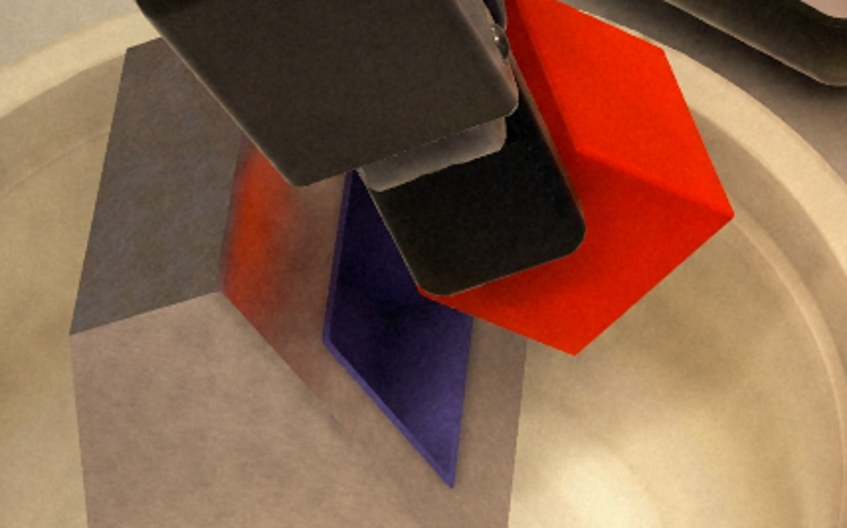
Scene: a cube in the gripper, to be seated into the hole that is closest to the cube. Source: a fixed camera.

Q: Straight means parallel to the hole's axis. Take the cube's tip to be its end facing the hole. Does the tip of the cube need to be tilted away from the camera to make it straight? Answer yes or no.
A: no
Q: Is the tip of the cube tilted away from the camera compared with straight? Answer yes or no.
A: yes
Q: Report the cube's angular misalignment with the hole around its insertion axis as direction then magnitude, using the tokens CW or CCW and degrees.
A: CCW 15
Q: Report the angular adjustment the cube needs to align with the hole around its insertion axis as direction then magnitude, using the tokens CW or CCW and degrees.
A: CW 15
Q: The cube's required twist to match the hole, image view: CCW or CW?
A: CW
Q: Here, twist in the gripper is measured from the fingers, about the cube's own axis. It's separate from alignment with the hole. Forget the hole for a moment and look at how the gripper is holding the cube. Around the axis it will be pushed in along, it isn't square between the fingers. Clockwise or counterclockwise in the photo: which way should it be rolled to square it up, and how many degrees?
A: clockwise, 13 degrees
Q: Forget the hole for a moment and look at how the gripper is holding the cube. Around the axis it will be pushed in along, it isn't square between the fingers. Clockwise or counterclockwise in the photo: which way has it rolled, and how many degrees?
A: counterclockwise, 13 degrees
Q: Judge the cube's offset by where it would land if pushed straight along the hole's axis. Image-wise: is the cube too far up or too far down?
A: Too far up
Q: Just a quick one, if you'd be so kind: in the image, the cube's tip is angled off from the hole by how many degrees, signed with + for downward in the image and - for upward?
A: +23°
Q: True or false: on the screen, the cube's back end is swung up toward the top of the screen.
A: True
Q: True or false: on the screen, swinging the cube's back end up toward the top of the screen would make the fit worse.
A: True
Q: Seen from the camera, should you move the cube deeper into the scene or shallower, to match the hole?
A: Deeper
